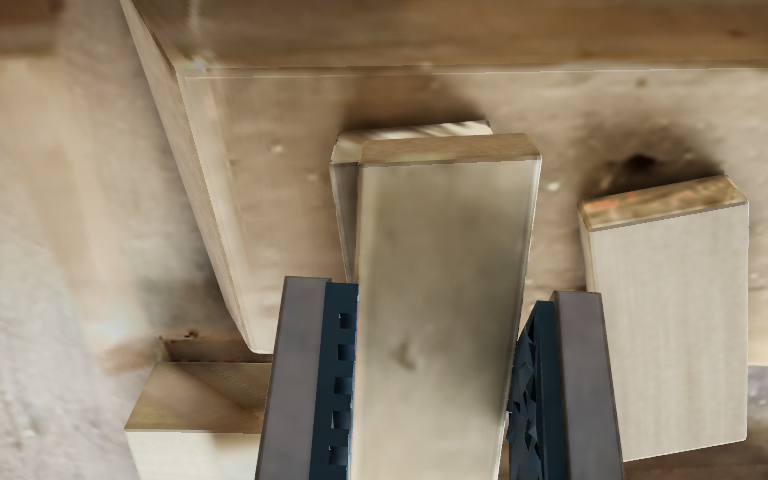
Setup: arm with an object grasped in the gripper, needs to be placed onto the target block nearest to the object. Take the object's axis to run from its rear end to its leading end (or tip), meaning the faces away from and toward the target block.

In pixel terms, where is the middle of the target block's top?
[426, 290]
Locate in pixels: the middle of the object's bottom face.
[430, 302]
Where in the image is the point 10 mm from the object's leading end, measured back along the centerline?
[432, 333]
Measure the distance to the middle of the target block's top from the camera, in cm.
12.5 cm
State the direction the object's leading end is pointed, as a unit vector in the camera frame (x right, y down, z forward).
[0.02, -0.35, 0.94]
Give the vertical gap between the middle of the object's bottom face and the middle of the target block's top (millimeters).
3.5
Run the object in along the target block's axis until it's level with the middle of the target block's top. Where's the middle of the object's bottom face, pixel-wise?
[430, 290]
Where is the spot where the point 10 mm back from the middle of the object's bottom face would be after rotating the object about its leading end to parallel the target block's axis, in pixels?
[431, 339]
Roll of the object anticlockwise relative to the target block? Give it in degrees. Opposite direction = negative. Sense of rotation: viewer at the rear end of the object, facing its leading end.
-10
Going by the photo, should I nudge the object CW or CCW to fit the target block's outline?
Nudge it 10° CCW.
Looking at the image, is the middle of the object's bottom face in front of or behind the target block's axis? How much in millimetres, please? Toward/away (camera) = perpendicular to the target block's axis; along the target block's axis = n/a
0.1 mm behind
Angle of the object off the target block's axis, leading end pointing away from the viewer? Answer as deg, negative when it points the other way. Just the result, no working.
6
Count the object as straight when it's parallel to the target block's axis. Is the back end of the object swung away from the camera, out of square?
No
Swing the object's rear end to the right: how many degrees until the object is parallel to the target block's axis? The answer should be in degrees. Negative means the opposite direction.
-1
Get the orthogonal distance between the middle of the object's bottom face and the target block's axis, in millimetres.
0.6
